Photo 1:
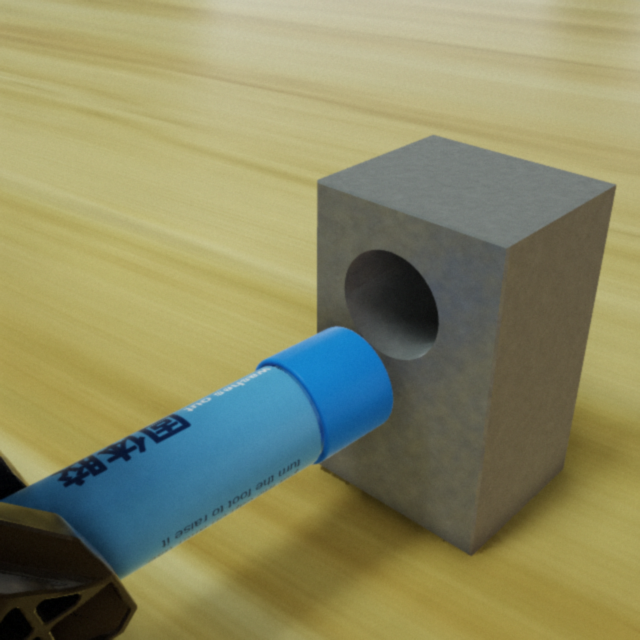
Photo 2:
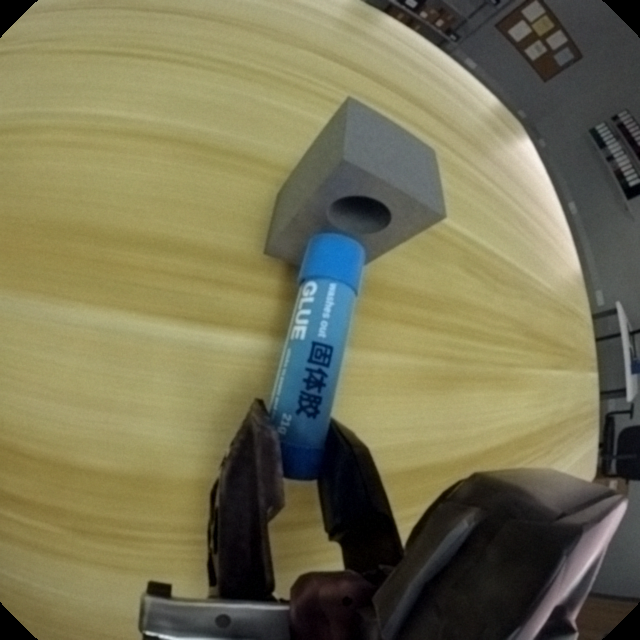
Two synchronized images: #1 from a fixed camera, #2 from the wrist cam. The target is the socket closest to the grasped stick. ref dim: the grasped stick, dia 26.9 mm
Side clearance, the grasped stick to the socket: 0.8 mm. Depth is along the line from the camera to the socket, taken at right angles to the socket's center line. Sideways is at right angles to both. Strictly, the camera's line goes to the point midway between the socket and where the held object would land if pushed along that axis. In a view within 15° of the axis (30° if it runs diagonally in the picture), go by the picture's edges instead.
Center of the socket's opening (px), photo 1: (389, 305)

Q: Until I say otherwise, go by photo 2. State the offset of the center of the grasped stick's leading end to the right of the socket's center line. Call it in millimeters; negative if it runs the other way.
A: -9
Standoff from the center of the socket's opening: 11 mm
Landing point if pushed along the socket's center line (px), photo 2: (338, 231)

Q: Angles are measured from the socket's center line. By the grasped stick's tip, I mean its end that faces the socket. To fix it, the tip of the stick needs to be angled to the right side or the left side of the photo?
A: It needs to be angled to the left side.

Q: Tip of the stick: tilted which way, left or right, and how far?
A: 7° to the right
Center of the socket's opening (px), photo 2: (359, 216)
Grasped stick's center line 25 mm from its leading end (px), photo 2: (325, 299)
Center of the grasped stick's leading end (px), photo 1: (355, 375)

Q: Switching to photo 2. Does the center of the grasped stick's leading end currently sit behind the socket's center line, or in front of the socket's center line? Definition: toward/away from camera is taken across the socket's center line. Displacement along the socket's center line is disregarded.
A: Behind
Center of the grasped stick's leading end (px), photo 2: (337, 249)
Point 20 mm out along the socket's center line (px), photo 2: (357, 255)
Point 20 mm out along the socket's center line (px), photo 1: (333, 337)

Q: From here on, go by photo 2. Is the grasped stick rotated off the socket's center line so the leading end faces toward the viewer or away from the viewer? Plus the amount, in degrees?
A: 1° away
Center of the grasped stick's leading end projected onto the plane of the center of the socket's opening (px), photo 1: (383, 358)
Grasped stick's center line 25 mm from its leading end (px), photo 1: (273, 421)

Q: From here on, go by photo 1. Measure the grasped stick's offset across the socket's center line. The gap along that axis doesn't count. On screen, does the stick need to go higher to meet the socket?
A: Yes

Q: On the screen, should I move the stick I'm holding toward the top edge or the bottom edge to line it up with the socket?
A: top
